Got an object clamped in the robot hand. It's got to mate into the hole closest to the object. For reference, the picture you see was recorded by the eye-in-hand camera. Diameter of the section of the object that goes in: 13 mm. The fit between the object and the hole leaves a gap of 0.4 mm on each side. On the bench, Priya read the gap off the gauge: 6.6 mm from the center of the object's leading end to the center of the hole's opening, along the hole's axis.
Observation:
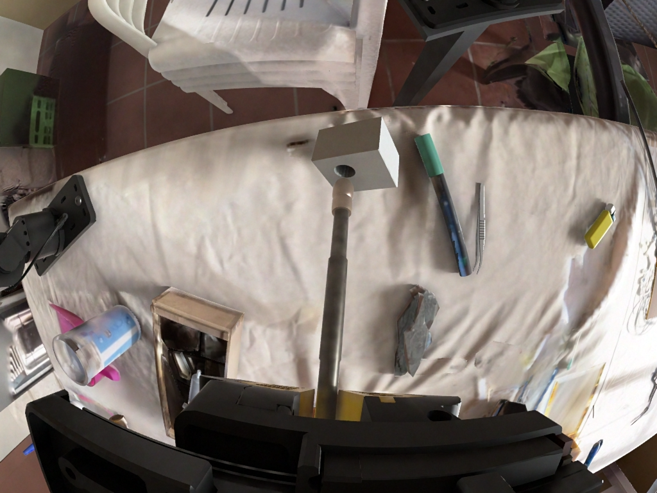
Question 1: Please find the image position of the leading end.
x=343, y=182

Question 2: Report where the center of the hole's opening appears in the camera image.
x=344, y=171

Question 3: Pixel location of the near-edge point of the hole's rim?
x=345, y=164

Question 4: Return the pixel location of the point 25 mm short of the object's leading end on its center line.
x=341, y=212

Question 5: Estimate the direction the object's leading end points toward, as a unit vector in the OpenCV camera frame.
[0.08, -0.84, 0.53]

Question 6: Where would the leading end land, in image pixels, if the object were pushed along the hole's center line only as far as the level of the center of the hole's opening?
x=345, y=174

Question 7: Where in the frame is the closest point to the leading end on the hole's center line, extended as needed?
x=343, y=179

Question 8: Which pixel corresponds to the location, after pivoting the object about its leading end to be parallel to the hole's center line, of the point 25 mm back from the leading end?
x=337, y=215

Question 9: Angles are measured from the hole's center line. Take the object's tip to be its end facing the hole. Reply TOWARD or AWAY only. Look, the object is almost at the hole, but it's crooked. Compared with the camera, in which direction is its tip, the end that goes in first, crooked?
AWAY

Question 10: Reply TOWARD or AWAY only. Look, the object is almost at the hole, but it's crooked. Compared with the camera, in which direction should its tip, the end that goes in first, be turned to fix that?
TOWARD

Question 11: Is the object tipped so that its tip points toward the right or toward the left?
Its tip points toward the left.

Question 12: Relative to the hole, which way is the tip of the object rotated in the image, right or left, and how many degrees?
Left, 4 degrees

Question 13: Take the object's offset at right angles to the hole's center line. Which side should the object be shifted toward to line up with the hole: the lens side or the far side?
the lens side

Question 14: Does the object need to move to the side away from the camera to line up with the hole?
No
